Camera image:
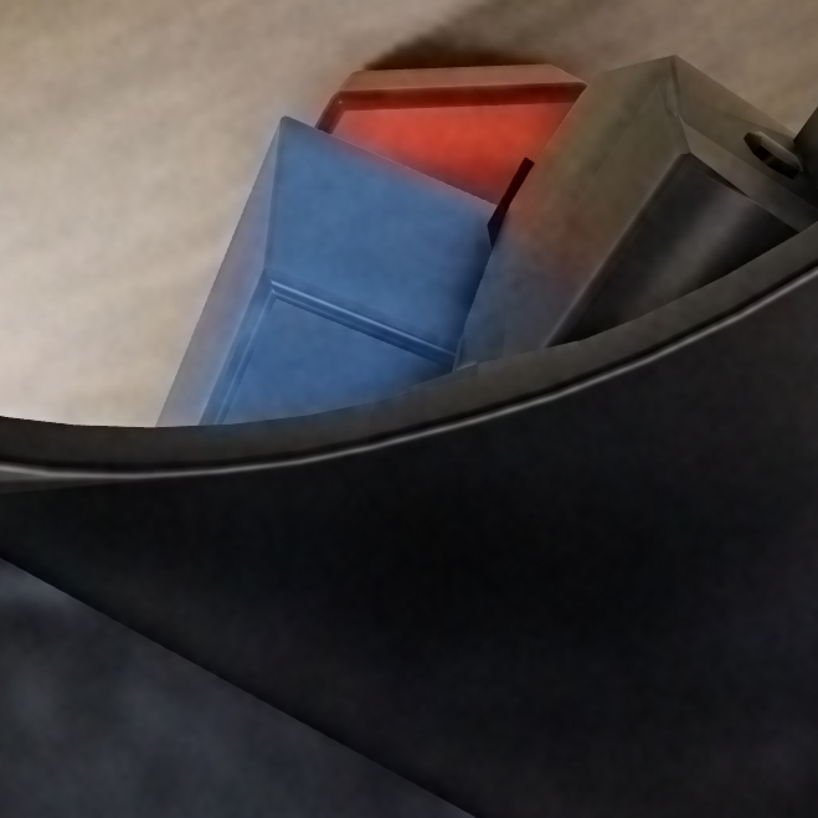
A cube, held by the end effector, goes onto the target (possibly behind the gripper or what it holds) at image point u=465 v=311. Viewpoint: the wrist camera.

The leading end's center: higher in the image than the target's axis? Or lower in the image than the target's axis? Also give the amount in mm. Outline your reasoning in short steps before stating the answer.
Leading end at (410, 385), target at (465, 311)
Gap along the axis ≈ 31.9 mm
Pushed straight on, it lands at (411, 306)
Its miss has a component of 4.8 px toward the top of the picture
Scale that way ≈ 11.61 px/mm
Offset = 4.8 / 11.61 = 0.4 mm
Final answer: 0.4 mm higher

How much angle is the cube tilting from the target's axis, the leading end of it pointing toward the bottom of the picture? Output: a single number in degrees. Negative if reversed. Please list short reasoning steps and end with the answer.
Leading end at (410, 385)
10 mm back along its center line: (415, 447)
If it were straight, that would be at (410, 418)
The difference has a component of 30.0 px toward the bottom of the picture
At about 15.41 px/mm, that's 30.0 / 15.41 = 1.9 mm
Its tail end leans asin(1.9 / 10) = 11° that way, so its leading end points toward the top of the picture
Final answer: -11

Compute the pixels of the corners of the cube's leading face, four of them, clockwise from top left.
(283, 111), (699, 289), (521, 621), (131, 477)

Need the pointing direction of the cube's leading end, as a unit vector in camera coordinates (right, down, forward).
[-0.06, -0.45, 0.89]

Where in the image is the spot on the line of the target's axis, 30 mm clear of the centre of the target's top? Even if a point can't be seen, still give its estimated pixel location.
(477, 384)

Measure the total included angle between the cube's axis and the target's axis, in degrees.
11
